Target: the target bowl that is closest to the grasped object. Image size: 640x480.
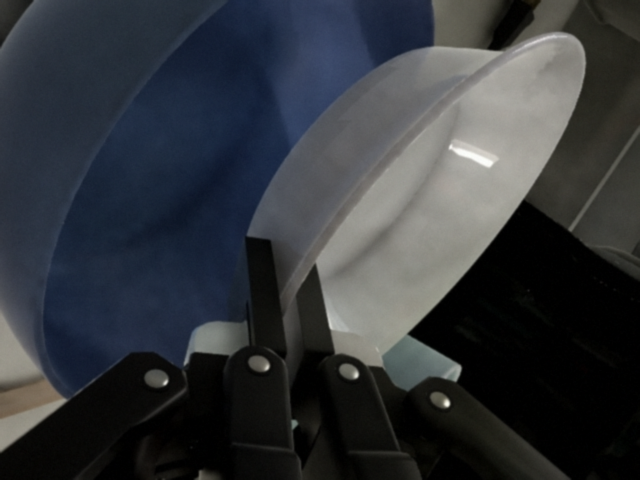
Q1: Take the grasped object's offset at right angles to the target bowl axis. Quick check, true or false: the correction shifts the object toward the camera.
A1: True
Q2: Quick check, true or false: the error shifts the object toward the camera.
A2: False
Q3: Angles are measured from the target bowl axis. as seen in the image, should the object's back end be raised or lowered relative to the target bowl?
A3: it should be raised.
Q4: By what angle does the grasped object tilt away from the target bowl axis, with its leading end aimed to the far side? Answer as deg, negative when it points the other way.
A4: 1
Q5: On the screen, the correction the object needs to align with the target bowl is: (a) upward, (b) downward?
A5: (b) downward
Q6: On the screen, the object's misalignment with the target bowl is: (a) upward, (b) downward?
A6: (a) upward
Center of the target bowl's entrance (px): (272, 203)
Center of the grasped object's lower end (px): (354, 179)
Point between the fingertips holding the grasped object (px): (268, 274)
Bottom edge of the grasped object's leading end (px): (261, 291)
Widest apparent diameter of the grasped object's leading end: 303 px
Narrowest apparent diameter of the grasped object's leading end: 121 px
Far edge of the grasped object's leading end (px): (390, 212)
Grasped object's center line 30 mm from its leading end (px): (425, 238)
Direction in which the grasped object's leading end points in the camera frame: [-0.69, -0.62, 0.38]
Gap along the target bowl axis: 17.9 mm
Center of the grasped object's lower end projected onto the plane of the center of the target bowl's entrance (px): (312, 151)
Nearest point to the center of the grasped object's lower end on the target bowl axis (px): (313, 233)
